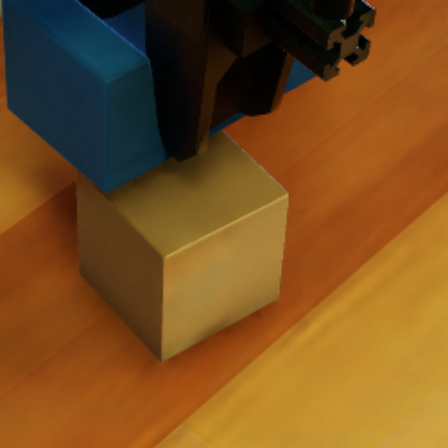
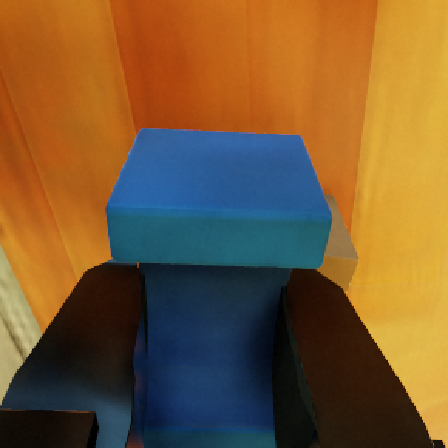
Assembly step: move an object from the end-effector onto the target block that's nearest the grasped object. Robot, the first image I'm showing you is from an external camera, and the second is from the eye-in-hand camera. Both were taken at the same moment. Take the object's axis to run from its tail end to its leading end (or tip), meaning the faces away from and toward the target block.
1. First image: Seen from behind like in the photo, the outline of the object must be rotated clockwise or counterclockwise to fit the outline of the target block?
clockwise
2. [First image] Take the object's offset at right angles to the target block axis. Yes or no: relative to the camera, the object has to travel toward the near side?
Yes
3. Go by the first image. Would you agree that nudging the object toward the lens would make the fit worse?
No
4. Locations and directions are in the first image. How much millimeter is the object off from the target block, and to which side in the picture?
1.8 mm to the left
